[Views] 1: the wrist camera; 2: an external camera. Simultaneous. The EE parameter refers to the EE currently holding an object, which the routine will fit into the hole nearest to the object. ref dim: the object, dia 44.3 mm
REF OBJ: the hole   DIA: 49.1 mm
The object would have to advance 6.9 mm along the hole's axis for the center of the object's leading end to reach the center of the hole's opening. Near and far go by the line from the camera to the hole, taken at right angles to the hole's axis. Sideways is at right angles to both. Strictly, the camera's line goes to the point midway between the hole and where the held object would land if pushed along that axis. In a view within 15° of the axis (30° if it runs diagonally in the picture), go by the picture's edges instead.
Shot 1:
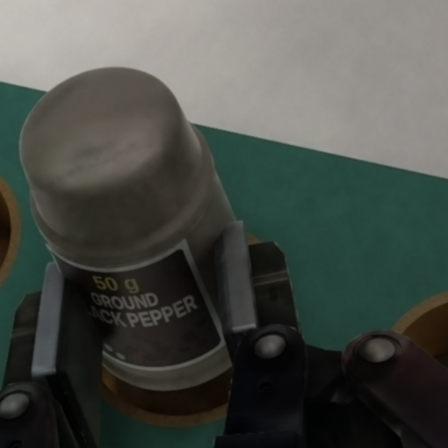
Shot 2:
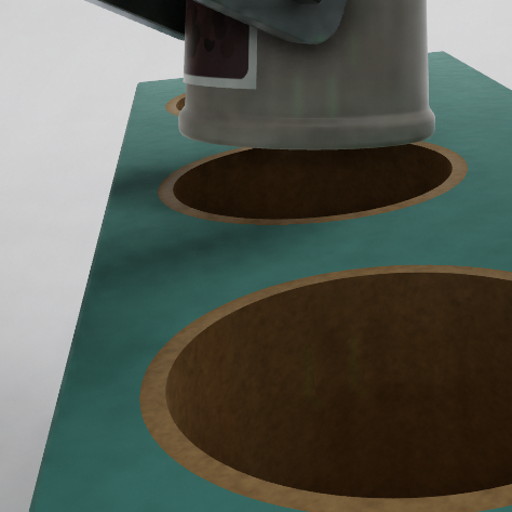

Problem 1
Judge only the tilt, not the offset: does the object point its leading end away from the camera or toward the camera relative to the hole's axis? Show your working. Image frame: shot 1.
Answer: If it were straight, the object would be seen about 24° from end-on
It's seen about 32° from end-on
Its back end leans 32 - 24 = 8° away from the camera, so its leading end points toward the camera
Answer: toward

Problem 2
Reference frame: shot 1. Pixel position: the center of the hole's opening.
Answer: (182, 314)

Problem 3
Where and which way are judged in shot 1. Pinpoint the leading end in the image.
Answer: (175, 304)

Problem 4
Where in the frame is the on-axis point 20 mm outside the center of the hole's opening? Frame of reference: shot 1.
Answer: (169, 282)

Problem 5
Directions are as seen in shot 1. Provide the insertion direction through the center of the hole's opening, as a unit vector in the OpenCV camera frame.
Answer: [0.12, 0.56, 0.82]

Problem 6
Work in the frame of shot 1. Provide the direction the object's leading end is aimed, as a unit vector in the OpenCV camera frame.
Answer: [0.18, 0.66, 0.73]

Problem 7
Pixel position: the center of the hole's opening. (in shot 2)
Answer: (311, 173)

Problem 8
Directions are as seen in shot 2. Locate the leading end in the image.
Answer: (306, 134)

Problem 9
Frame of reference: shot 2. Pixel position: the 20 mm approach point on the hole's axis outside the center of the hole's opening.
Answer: (302, 59)

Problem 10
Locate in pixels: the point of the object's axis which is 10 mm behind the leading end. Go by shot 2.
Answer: (307, 76)

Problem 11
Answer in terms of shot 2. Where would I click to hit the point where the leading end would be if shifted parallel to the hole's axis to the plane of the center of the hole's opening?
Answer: (309, 173)

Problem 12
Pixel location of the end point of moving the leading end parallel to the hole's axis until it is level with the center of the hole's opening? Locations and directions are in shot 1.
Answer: (179, 315)

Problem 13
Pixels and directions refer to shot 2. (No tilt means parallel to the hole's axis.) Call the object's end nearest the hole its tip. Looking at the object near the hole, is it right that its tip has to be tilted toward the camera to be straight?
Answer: No
